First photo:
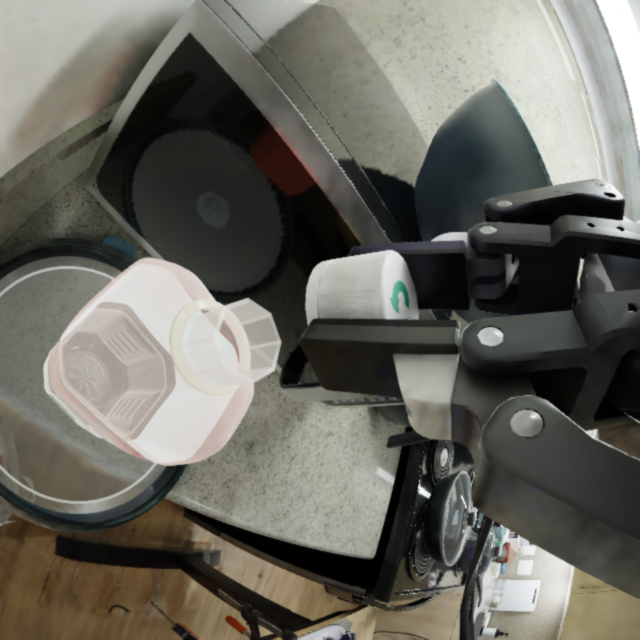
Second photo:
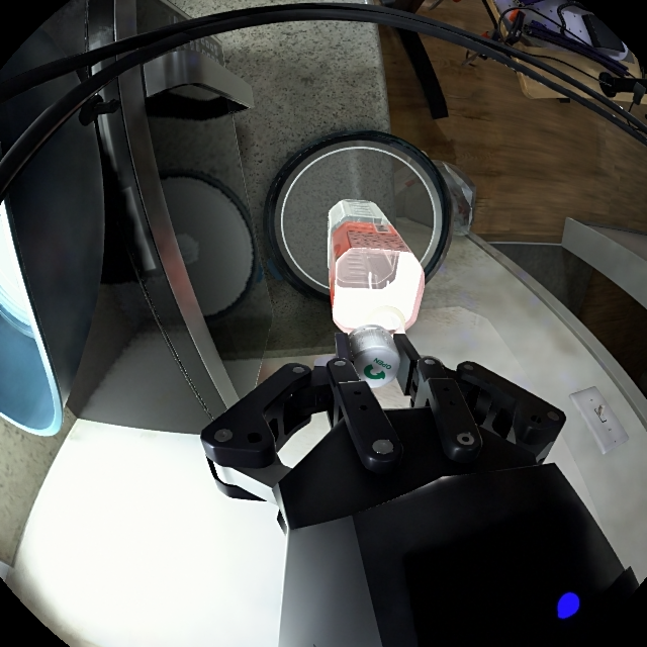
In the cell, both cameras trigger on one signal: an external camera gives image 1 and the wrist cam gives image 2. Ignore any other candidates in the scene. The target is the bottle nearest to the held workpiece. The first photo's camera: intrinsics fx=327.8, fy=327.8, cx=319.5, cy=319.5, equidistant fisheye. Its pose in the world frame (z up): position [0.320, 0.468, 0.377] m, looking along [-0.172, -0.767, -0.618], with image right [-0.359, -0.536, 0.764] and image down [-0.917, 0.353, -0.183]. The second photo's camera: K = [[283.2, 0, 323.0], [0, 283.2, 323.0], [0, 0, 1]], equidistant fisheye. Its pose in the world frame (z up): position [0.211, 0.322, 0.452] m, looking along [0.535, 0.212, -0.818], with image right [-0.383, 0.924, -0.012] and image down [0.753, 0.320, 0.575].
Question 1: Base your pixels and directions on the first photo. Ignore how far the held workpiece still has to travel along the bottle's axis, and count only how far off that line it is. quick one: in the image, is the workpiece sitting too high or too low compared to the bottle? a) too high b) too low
a
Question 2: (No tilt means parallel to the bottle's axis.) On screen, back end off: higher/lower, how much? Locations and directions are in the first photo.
Lower, 6°
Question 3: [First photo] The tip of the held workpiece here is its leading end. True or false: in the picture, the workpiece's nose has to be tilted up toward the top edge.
False
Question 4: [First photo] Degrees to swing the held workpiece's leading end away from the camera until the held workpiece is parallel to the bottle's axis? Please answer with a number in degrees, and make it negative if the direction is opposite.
3
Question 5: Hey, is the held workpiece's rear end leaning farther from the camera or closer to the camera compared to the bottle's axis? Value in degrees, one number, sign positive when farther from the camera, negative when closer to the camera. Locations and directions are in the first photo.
3
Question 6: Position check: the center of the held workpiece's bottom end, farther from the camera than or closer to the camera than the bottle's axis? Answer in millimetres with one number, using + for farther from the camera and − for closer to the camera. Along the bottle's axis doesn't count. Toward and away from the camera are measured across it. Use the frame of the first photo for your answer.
21
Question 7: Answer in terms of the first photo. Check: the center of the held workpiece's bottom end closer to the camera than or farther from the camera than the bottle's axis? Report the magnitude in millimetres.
21 mm farther
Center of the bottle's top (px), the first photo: [249, 340]
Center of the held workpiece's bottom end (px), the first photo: [333, 313]
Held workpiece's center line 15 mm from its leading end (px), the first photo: [378, 307]
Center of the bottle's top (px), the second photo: [390, 342]
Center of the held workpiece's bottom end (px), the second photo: [368, 346]
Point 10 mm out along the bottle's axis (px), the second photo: [392, 352]
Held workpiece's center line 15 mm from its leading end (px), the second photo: [371, 360]
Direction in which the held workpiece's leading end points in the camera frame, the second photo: [0.00, -0.48, 0.88]
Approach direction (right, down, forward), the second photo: [0.01, -0.57, 0.82]
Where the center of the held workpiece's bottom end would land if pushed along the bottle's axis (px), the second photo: [365, 330]
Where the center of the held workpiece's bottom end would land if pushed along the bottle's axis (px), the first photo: [295, 322]
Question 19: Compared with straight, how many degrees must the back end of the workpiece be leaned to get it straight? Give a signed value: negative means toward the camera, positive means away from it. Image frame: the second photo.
+6°
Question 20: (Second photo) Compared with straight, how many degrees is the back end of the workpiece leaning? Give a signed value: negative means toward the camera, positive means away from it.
-6°
